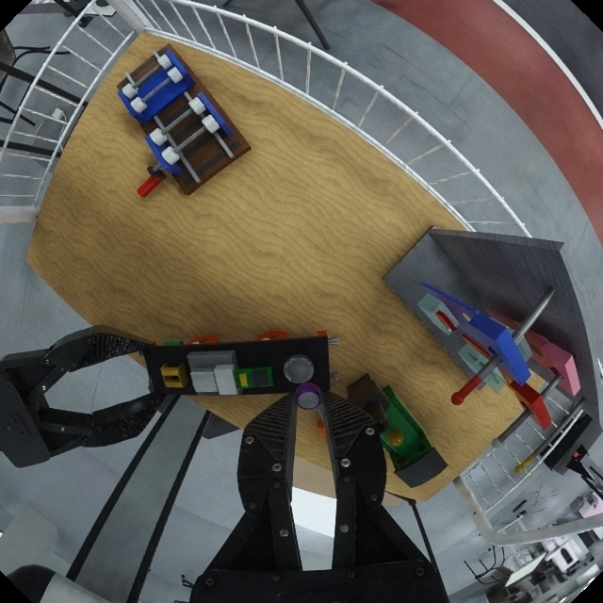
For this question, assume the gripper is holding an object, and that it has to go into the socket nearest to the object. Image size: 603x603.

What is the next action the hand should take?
Move the object 7 mm left and 9 mm towards the camera. Then guide it straight in.

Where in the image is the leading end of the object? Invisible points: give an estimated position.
[308, 392]

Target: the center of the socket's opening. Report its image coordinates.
[298, 371]

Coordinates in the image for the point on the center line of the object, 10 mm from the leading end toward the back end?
[308, 400]

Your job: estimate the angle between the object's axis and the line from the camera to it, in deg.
35 deg

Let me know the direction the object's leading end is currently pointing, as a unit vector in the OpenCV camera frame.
[-0.01, -0.29, 0.96]

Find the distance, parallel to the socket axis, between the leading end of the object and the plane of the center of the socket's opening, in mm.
16 mm

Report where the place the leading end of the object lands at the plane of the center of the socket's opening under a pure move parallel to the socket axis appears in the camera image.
[307, 381]
